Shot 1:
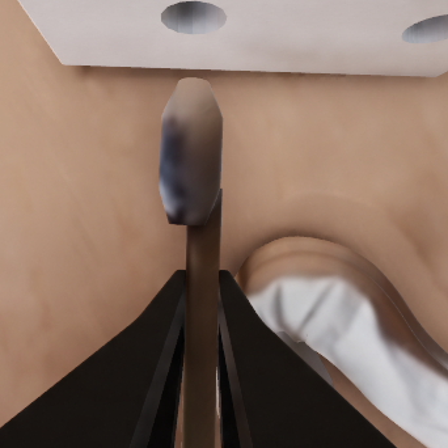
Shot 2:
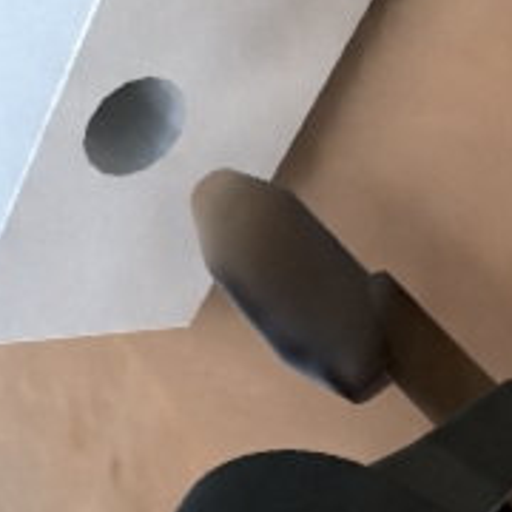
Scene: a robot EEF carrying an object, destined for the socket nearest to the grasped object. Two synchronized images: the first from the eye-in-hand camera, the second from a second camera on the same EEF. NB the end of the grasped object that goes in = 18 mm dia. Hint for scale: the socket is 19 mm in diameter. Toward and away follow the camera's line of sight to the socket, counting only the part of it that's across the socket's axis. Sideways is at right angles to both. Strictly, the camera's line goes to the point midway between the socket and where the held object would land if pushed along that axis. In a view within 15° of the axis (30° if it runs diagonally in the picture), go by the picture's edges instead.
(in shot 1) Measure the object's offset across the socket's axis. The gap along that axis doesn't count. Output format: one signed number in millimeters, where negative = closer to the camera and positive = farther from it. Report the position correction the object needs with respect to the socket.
-3.7

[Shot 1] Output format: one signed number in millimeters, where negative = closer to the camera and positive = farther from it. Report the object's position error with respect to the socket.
3.7

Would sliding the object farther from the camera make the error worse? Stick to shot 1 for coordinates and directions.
Yes

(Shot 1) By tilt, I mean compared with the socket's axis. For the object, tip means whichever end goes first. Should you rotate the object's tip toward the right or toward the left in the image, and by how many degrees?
Toward the left, 2°

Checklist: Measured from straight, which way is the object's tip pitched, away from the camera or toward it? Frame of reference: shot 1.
The tip is pitched 2° toward the camera.

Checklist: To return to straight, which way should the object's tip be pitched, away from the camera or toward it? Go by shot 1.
The tip should be pitched 2° away from the camera.
